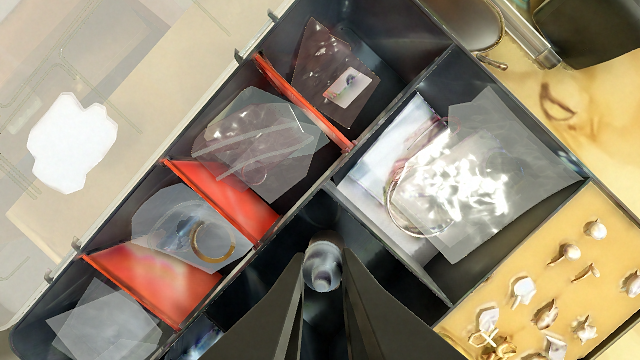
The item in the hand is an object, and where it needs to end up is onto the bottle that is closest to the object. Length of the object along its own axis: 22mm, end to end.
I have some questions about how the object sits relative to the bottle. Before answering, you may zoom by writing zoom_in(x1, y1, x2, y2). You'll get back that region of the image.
zoom_in(230, 210, 360, 340)
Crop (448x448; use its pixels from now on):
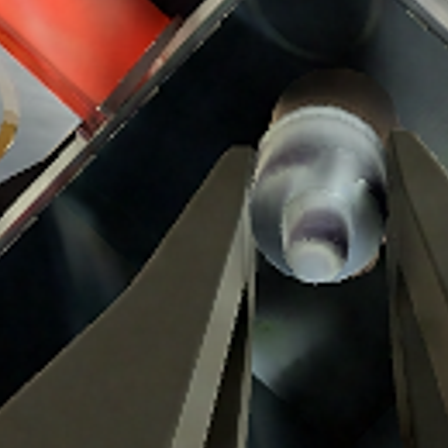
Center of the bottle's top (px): [335, 234]
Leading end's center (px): [322, 171]
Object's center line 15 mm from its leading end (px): [319, 226]
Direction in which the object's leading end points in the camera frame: [0.04, -0.09, 1.00]
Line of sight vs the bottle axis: 25.8°
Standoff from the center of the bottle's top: 3 mm
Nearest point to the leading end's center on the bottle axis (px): [335, 243]
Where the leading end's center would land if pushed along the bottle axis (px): [323, 163]

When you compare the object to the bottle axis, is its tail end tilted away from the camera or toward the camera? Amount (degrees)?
Toward, 0.3°

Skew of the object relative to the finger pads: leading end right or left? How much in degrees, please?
Right, 2.1°

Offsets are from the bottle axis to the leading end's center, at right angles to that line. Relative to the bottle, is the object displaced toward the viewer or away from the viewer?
Toward the viewer
